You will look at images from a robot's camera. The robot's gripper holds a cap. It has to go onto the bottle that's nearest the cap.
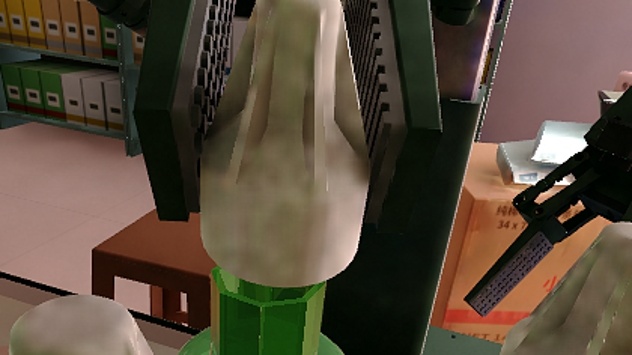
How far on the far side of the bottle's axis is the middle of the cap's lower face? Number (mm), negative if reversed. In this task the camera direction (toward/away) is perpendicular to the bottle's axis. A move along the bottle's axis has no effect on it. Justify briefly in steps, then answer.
Lower end at [280, 233], bottle at [268, 275]
Gap along the axis ≈ 10.3 mm
Pushed straight on, it lands at [277, 284]
Its miss has a component of 8.2 px to the near side
Scale that way ≈ 2.73 px/mm
Offset = 8.2 / 2.73 = 3.0 mm
Final answer: -3.0

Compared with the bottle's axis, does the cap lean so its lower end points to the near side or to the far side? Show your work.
If it were straight, the cap would be seen about 65° from end-on
It's seen about 51° from end-on
Its upper end leans 65 - 51 = 14° to the near side, so its lower end points to the far side
Final answer: Far side

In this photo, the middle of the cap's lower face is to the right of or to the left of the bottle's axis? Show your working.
Lower end at [280, 233], bottle at [268, 275]
Gap along the axis ≈ 10.3 mm
Pushed straight on, it lands at [277, 284]
Its miss has a component of 9.4 px right
Scale that way ≈ 5.4 px/mm
Offset = 9.4 / 5.4 = 1.7 mm
Final answer: Right
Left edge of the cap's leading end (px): [201, 228]
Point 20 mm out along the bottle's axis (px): [274, 174]
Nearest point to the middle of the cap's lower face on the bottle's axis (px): [271, 226]
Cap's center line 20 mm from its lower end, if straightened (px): [288, 117]
